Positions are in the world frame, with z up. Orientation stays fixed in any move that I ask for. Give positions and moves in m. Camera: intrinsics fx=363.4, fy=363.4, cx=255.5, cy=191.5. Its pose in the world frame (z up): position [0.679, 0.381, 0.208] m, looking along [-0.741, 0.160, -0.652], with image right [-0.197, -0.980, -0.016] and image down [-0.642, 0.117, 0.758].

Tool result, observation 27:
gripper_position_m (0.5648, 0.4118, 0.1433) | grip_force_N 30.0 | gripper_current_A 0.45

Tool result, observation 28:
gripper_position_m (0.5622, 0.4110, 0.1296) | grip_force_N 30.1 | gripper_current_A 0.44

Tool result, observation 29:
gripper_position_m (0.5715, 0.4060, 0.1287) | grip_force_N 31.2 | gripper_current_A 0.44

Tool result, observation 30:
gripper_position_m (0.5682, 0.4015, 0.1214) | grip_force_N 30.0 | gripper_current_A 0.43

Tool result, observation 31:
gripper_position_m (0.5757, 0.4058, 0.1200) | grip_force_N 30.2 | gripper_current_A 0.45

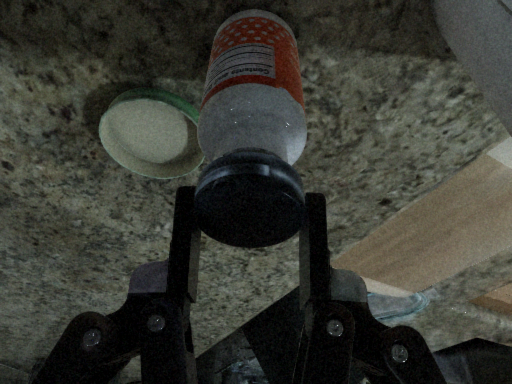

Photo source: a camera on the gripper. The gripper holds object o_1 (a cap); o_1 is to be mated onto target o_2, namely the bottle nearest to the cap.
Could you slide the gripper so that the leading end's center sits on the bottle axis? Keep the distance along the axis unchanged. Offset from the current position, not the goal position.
(-0.0064, 0.0016, 0.0000)
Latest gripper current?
0.45 A
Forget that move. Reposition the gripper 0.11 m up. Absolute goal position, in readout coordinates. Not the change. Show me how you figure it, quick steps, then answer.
Now at (0.5757, 0.4058, 0.1200)
Move by (0.0000, 0.0000, 0.1100)
x: 0.5757 + 0.0000 = 0.5757
y: 0.4058 + 0.0000 = 0.4058
z: 0.1200 + 0.1100 = 0.2300
So: (0.5757, 0.4058, 0.2300)
